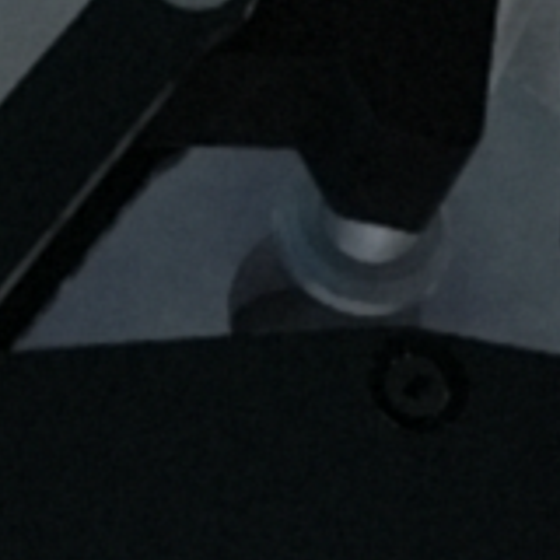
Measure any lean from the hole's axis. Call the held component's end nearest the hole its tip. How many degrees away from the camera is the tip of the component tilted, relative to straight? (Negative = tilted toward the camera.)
-9°
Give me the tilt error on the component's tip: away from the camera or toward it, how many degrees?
Toward the camera, 9°
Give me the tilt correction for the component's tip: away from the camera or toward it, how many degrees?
Away from the camera, 9°
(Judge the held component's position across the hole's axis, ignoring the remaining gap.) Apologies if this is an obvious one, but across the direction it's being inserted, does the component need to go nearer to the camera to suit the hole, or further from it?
nearer
